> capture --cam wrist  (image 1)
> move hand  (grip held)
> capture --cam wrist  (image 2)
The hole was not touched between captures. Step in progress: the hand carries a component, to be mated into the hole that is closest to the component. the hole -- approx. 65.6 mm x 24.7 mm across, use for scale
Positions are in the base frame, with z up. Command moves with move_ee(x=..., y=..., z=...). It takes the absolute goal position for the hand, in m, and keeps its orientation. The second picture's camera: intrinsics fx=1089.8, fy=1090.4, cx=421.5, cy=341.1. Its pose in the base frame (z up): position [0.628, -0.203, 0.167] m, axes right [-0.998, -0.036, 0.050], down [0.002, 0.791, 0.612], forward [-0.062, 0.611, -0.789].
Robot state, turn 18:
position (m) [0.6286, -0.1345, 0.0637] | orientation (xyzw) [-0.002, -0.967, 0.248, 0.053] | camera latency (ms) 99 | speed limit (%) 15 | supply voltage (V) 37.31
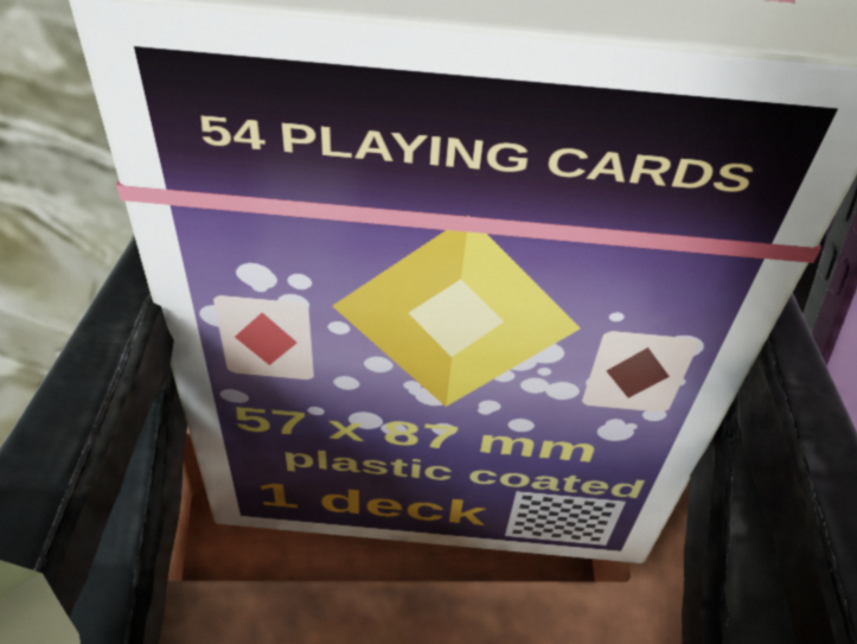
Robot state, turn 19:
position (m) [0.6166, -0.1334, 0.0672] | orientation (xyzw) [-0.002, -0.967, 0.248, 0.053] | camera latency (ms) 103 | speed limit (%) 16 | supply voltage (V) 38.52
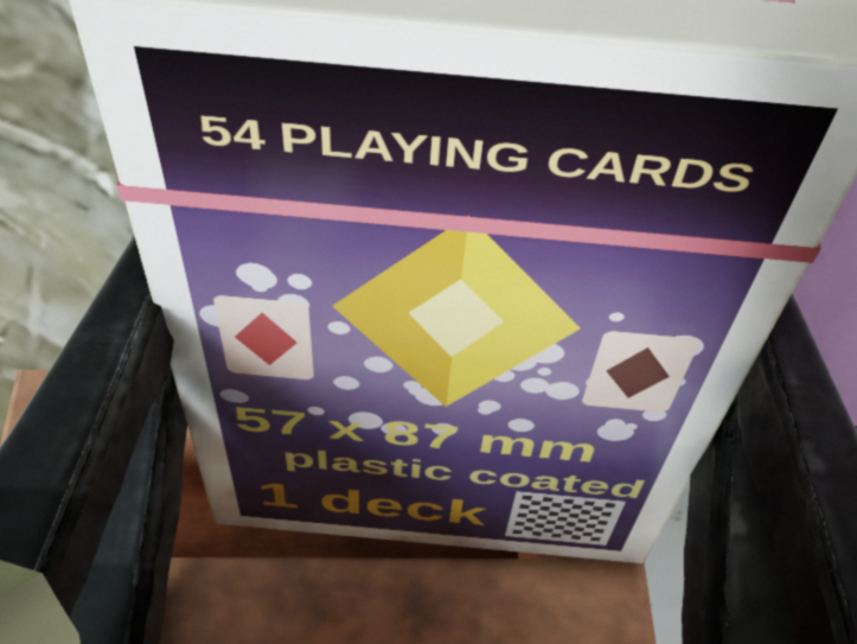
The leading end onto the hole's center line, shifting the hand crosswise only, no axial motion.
move_ee(x=0.6343, y=-0.1338, z=0.0658)
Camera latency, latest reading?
103 ms
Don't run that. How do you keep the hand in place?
move_ee(x=0.6166, y=-0.1334, z=0.0672)
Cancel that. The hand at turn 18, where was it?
[0.6286, -0.1345, 0.0637]
